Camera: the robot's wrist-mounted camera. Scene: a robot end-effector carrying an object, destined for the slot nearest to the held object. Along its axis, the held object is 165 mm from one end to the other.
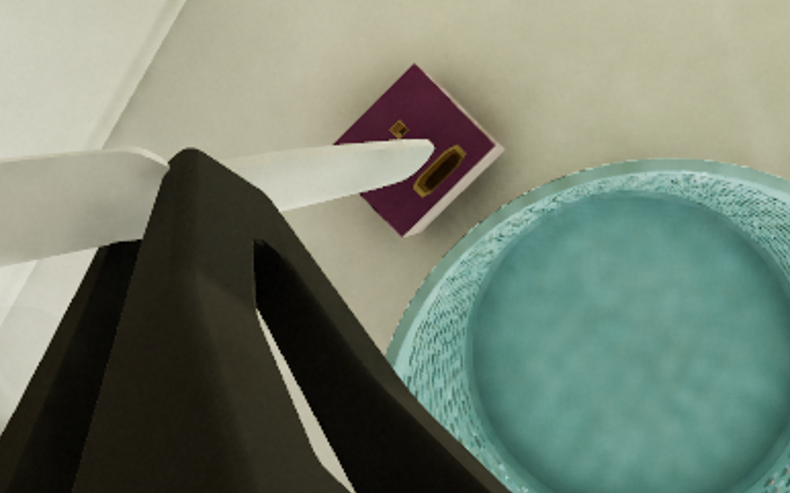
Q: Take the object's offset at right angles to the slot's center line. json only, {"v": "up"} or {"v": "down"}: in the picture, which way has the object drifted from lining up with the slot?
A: {"v": "up"}

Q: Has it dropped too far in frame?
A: No

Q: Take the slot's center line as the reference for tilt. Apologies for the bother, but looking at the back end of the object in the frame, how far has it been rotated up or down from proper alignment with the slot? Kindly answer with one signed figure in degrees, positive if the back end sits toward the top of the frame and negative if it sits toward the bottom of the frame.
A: -4°

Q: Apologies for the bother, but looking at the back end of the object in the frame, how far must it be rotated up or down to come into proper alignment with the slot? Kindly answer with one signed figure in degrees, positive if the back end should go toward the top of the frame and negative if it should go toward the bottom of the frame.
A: +4°

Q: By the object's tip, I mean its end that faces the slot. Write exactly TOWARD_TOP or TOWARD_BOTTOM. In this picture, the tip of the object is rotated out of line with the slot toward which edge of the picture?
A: TOWARD_TOP

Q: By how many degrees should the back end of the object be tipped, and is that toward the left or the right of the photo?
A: 13°, toward the right.

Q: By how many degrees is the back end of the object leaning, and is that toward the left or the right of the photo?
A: 13°, toward the left.
